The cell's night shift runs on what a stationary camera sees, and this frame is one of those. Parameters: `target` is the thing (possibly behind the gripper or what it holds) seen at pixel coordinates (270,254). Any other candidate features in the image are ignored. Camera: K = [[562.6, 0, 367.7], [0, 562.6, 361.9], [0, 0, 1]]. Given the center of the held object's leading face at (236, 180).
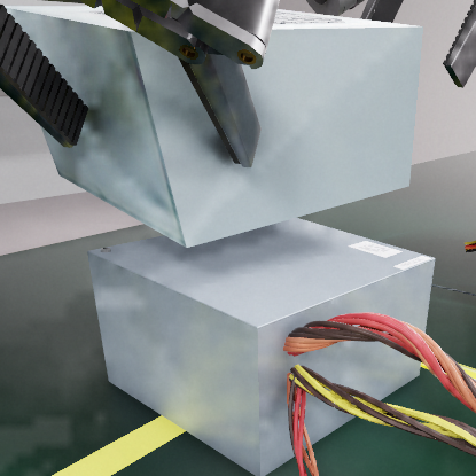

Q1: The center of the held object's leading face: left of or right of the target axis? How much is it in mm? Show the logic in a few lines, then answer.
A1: Leading end at (236, 180), target at (270, 254)
Gap along the axis ≈ 35.8 mm
Pushed straight on, it lands at (238, 237)
Its miss has a component of 32.2 px left
Scale that way ≈ 1.64 px/mm
Offset = 32.2 / 1.64 = 19.6 mm
=> Left, 19.6 mm
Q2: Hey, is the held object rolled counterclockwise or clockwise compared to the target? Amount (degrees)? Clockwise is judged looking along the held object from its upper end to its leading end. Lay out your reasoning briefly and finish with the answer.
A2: Across its leading end, its midline runs from (113, 207) to (329, 159)
Matched to the target, that would run from (121, 211) to (320, 157)
So it's rolled about 6° clockwise
=> Clockwise, 6°
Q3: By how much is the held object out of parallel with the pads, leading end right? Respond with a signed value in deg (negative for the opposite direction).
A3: 0
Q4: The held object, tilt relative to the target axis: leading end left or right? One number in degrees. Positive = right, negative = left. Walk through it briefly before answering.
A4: Leading end at (236, 180)
10 mm back along its center line: (234, 163)
If it were straight, that would be at (235, 163)
The difference has a component of 0.8 px left
At about 1.7 px/mm, that's 0.8 / 1.7 = 0.5 mm
Its upper end leans asin(0.5 / 10) = 3° that way, so its leading end points right
=> 3
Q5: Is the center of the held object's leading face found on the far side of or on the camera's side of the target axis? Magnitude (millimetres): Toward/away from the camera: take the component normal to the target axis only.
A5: Far side, 33.2 mm
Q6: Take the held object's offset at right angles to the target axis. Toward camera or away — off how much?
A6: 33.2 mm away from the camera.
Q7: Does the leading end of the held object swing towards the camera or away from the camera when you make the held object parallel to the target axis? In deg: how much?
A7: Towards, 6°
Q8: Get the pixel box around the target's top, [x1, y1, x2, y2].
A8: [85, 211, 436, 327]
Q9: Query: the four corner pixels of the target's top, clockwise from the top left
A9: (85, 250), (278, 211), (436, 257), (257, 327)
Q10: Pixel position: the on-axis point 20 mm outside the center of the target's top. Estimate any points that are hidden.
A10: (270, 221)
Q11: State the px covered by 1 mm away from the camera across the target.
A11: 0.5
